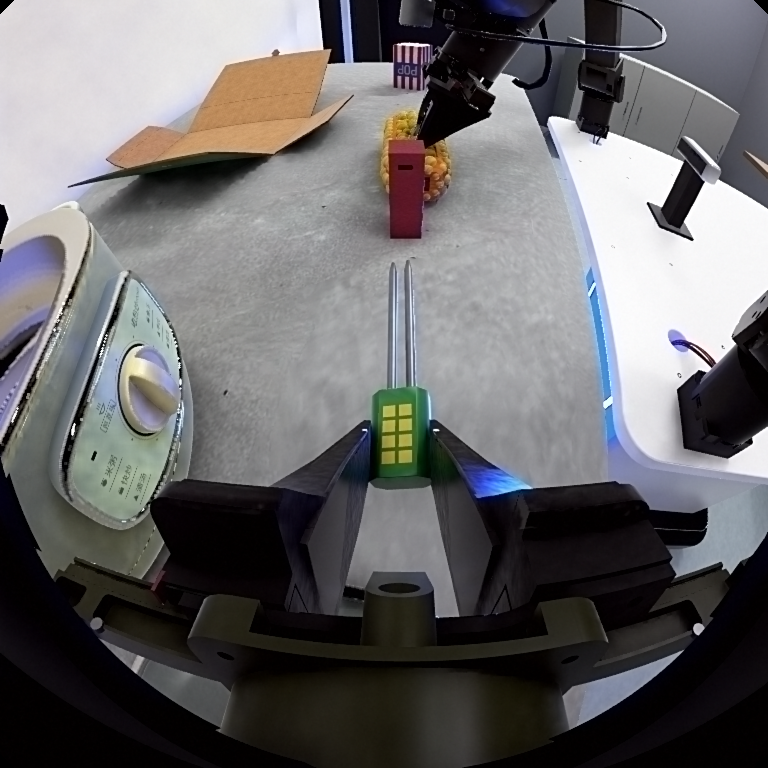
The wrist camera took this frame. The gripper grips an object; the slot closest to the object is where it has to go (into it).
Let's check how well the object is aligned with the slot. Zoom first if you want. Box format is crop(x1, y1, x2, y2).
crop(280, 120, 490, 330)
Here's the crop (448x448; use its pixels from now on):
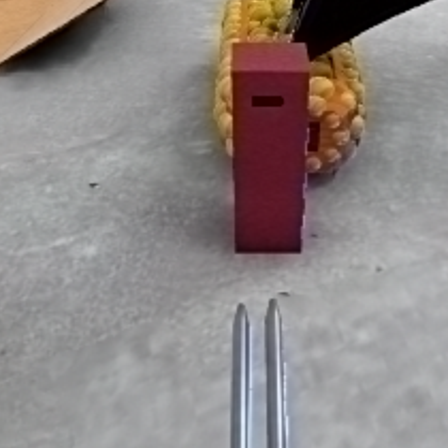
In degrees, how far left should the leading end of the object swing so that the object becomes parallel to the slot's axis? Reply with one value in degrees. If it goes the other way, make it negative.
0
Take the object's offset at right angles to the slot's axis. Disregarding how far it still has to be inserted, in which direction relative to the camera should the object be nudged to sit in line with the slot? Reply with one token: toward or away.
away
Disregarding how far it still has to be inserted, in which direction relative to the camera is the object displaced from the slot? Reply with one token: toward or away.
toward
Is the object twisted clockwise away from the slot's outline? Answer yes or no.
No
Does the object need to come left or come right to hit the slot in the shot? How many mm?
Right, 5.1 mm
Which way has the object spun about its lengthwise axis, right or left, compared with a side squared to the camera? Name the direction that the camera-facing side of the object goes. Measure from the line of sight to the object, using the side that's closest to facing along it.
left
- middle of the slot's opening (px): [266, 101]
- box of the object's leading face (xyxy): [236, 296, 277, 309]
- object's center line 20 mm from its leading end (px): [257, 357]
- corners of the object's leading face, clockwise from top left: [236, 302], [276, 296], [277, 303], [238, 309]
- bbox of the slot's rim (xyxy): [248, 95, 284, 106]
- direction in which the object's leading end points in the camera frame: [0.02, -0.85, 0.52]
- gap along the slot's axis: 118.0 mm
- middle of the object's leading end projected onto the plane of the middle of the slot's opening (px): [252, 97]
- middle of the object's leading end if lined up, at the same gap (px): [277, 308]
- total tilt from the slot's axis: 1°
